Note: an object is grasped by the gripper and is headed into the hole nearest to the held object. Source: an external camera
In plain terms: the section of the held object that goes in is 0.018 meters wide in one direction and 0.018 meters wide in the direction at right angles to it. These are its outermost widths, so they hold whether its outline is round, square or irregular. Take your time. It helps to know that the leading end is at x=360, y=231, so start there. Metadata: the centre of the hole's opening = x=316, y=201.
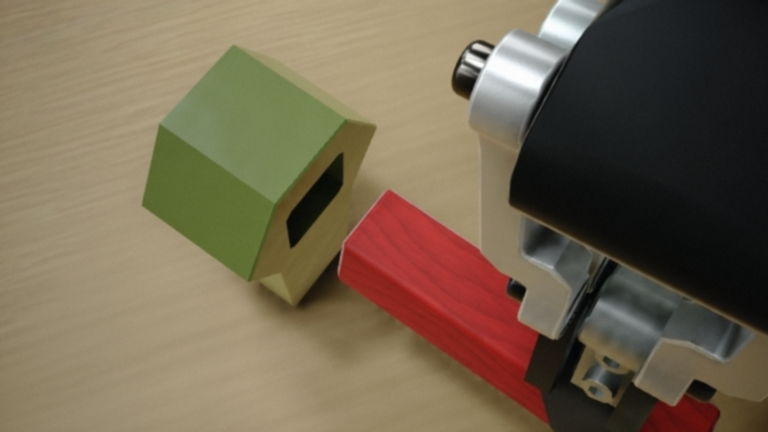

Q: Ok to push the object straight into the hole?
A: No. Roll the object 6 degrees anticlockwise, as seen from its tail end. Then slide it straight in.
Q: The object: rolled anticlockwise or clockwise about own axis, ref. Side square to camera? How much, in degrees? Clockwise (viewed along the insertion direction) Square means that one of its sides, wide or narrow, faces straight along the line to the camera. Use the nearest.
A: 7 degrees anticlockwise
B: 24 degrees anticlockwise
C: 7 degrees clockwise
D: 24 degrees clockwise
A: D
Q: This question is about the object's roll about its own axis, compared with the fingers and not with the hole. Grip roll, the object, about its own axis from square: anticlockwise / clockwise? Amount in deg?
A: 5 degrees anticlockwise
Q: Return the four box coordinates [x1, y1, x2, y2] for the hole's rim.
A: [285, 148, 343, 251]
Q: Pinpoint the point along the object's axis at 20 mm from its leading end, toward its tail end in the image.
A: x=436, y=283
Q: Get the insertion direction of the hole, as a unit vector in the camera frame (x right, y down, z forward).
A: [-0.81, -0.55, 0.18]
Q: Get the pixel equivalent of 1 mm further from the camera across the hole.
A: 1.2
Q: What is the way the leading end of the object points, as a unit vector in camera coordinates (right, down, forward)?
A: [-0.82, -0.55, 0.17]
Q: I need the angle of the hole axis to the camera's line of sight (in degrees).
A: 75
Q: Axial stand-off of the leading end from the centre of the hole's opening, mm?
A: 12 mm
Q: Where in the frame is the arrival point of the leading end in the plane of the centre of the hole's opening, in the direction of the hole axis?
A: x=316, y=201
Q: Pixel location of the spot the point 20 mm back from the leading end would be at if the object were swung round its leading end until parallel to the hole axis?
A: x=435, y=283
